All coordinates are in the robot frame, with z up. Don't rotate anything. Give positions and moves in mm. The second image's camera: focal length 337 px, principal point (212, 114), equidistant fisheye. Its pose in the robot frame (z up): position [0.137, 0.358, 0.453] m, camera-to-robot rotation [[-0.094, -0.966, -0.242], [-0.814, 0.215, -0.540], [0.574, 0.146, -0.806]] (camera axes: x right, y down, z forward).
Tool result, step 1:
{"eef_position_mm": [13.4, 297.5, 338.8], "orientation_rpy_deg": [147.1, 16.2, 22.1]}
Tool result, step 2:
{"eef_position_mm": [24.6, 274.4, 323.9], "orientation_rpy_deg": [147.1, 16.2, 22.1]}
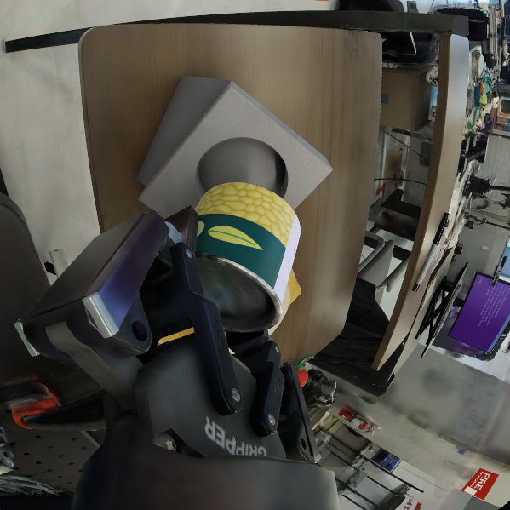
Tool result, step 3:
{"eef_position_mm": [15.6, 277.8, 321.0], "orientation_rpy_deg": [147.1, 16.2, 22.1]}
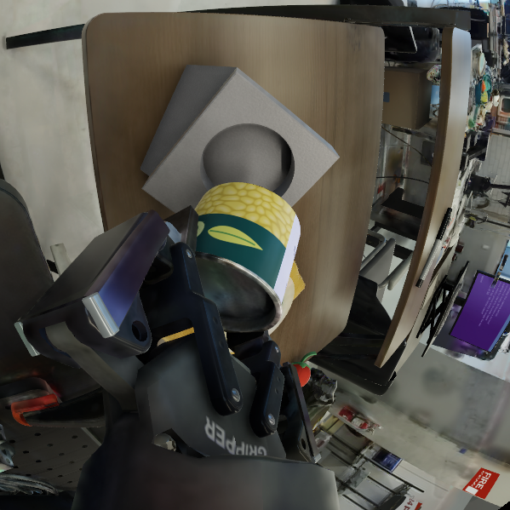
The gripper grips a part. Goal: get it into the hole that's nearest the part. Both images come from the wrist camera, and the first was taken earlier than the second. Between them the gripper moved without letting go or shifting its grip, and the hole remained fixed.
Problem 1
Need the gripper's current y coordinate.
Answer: 277.8 mm
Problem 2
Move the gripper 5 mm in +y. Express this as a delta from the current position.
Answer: [0.0, 5.0, 0.0]
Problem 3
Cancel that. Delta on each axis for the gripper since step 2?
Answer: [-9.0, 3.4, -2.9]
